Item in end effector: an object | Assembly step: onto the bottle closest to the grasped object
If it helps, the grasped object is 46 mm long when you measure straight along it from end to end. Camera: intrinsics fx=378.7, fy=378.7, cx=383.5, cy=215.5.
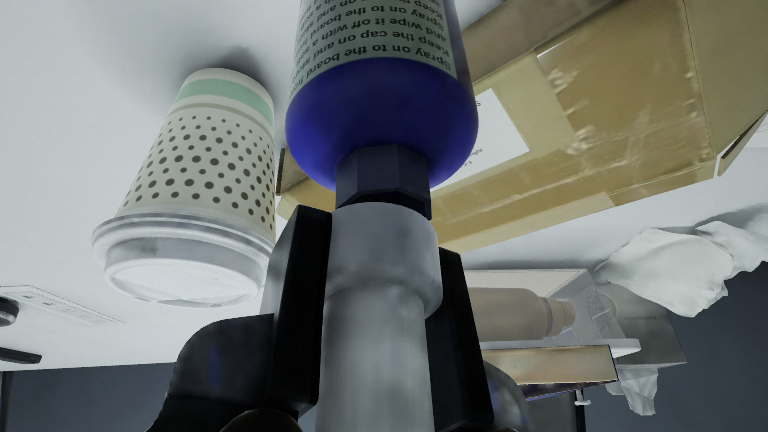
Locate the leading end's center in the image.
(373, 244)
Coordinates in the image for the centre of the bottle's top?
(385, 214)
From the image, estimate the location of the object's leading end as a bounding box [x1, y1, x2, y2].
[309, 200, 436, 277]
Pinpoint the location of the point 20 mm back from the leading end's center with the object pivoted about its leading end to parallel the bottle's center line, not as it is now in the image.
(375, 334)
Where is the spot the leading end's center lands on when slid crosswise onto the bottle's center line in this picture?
(386, 243)
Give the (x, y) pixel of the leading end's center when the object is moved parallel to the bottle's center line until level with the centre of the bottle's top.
(372, 214)
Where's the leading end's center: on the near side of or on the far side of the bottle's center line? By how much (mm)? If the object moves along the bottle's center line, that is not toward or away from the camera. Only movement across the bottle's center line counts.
near side, 0.1 mm
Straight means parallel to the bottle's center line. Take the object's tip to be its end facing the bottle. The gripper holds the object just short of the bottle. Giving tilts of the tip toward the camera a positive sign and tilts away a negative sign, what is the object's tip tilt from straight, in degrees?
-12°
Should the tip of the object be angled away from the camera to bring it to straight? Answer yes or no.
no
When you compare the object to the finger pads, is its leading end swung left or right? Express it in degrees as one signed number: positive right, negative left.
0
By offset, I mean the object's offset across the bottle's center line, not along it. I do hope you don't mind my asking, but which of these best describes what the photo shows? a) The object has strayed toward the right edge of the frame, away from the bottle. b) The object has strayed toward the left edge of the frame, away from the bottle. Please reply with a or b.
b
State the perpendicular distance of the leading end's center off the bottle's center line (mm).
3.0 mm
